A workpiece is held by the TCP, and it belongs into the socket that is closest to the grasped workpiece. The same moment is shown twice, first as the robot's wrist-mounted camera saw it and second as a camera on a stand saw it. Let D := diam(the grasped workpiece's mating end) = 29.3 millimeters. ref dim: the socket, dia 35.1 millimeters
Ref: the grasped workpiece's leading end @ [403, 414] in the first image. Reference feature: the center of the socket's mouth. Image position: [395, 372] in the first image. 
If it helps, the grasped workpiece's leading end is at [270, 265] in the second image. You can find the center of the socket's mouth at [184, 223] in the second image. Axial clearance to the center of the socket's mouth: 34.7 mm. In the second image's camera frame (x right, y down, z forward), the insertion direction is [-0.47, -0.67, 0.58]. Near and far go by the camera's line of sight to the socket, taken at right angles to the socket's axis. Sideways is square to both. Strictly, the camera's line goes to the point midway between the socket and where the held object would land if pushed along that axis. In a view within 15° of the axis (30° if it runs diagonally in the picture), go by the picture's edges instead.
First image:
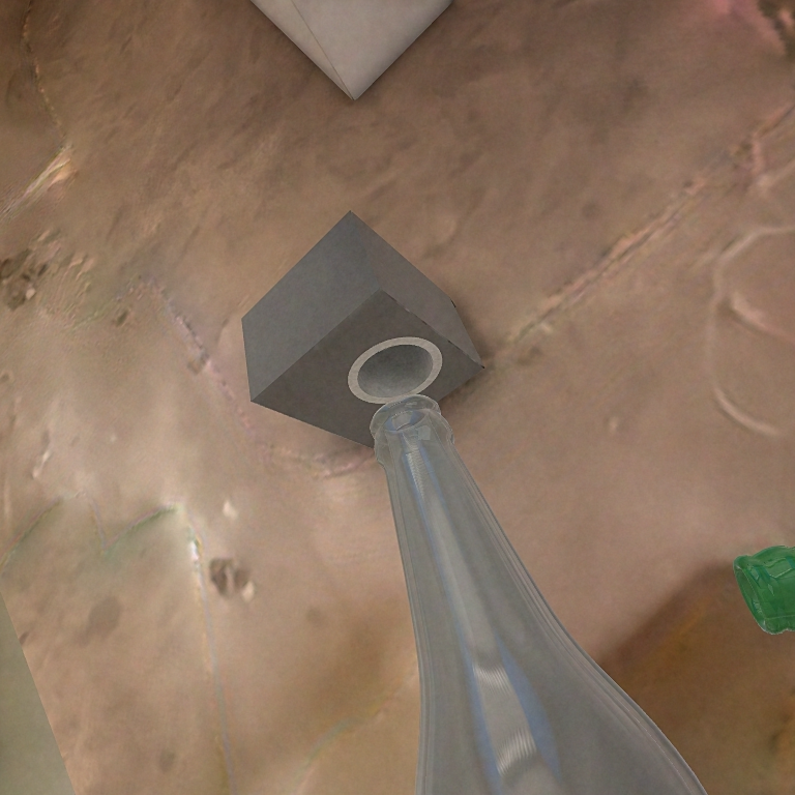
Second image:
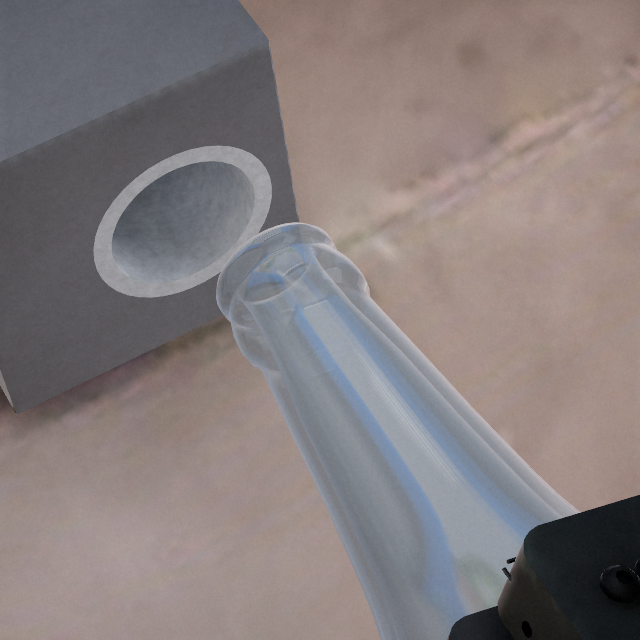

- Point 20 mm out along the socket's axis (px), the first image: [408, 407]
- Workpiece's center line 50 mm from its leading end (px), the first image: [449, 539]
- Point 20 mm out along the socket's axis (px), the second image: [224, 282]
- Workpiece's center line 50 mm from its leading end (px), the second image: [388, 441]
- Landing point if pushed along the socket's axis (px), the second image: [196, 161]
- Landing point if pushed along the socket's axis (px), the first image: [380, 349]
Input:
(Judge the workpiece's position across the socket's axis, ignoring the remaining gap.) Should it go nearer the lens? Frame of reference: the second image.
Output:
No
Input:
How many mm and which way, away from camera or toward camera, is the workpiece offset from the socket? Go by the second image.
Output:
15.0 mm toward the camera.
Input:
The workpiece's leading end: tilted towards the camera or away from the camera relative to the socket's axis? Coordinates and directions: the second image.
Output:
Towards
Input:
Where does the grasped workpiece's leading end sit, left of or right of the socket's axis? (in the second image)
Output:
Right
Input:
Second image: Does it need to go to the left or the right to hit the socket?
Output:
left
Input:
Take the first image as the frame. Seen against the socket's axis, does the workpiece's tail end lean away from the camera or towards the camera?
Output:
Away
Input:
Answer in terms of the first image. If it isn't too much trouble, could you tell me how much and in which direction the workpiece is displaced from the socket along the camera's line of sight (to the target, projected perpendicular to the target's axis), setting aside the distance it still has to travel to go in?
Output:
17.8 mm toward the camera
